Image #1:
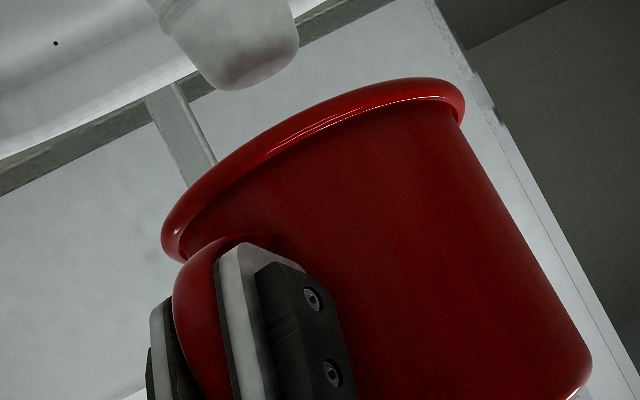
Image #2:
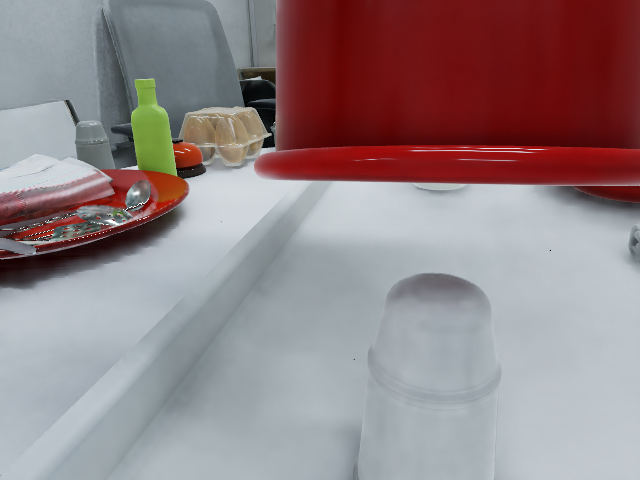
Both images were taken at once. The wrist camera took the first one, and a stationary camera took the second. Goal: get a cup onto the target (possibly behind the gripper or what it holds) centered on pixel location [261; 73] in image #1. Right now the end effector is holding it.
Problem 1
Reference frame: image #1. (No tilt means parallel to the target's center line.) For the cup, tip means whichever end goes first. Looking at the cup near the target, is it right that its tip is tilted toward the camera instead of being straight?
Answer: No

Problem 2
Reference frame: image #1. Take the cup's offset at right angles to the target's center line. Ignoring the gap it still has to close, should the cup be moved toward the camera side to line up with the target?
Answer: Yes
